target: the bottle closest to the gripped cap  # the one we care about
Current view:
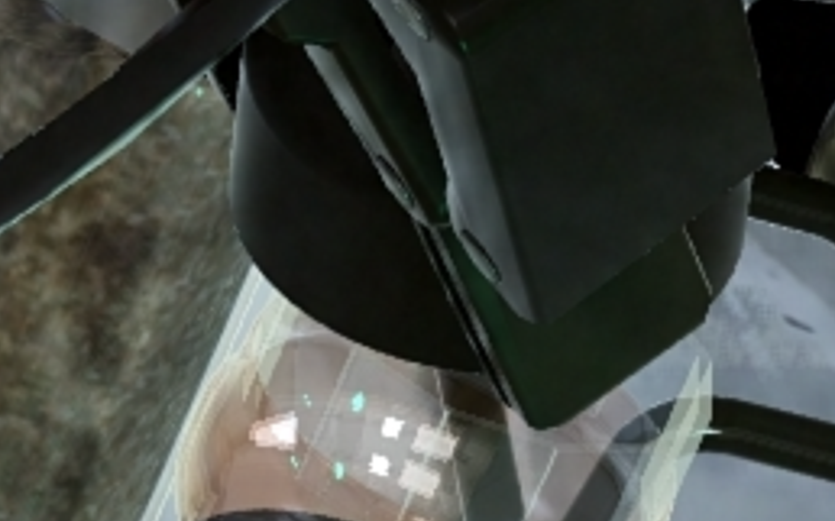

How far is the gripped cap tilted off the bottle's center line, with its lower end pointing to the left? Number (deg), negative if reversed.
-13
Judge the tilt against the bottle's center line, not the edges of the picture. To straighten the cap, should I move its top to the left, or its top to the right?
Top to the right
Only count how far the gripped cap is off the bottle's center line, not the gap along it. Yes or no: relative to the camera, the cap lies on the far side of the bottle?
No
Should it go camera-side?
No.
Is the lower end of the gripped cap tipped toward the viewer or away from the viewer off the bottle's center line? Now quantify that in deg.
away, 13 degrees
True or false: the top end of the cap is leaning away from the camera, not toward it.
False
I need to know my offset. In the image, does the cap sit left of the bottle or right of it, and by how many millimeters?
Left of it, 6.1 mm
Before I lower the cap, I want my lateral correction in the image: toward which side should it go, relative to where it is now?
The right.
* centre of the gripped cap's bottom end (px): x=487, y=205
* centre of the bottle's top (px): x=506, y=318
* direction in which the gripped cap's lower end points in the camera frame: [-0.10, 0.75, 0.65]
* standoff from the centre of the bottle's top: 11.3 mm
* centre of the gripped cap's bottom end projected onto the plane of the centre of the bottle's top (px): x=445, y=300
